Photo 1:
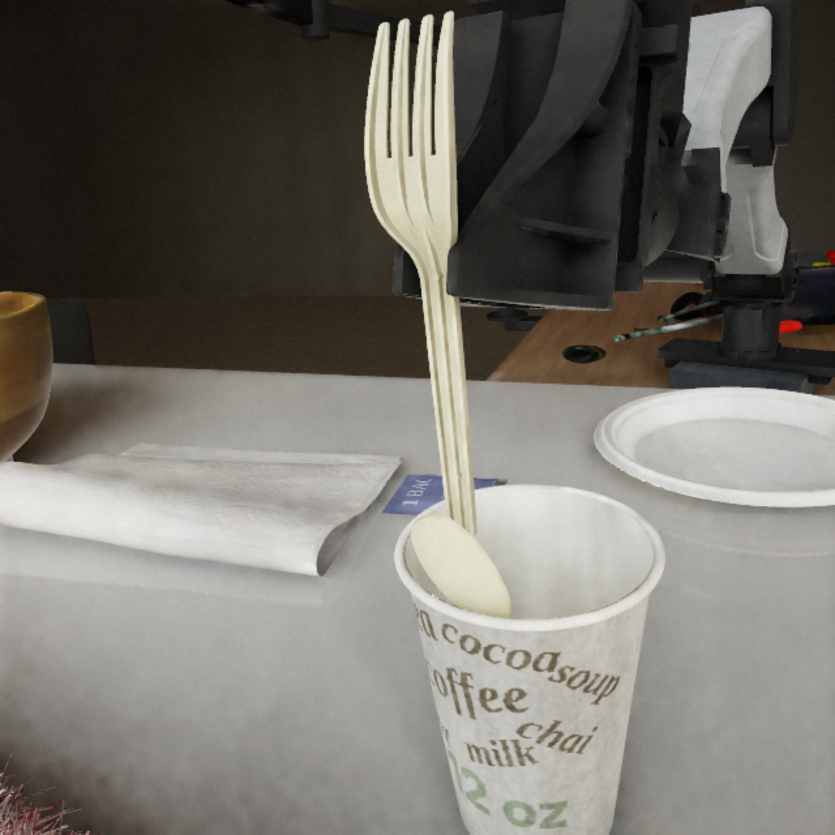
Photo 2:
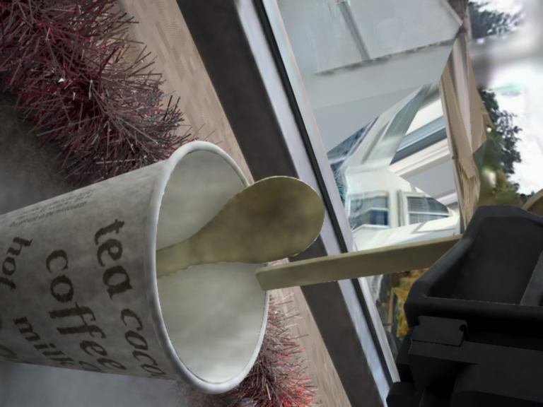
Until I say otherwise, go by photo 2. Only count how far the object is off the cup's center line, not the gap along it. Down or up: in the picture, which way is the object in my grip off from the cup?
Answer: down
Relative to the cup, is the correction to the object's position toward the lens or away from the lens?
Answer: Toward the lens
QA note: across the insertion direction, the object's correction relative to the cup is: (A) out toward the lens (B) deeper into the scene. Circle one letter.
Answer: A
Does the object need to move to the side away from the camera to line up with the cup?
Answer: No
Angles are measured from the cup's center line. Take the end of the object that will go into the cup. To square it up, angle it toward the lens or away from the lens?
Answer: Away from the lens
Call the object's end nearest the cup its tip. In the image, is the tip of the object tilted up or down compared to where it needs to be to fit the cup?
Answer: down
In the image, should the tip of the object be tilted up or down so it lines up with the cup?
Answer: up
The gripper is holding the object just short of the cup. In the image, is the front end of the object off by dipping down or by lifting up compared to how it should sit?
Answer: down
